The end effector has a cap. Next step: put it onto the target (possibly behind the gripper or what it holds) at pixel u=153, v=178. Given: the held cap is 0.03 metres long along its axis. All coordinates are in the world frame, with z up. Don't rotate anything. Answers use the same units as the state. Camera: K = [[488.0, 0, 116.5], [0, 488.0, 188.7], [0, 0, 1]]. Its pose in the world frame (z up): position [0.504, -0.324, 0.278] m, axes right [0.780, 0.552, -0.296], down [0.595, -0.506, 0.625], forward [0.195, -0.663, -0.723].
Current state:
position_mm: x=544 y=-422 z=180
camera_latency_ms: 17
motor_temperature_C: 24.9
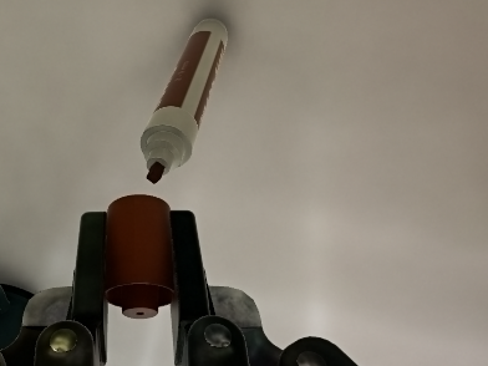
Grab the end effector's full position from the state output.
x=544 y=-422 z=180
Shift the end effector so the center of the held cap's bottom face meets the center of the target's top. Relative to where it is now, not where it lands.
x=0 y=0 z=-15
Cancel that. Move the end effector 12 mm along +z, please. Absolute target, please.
x=544 y=-422 z=192
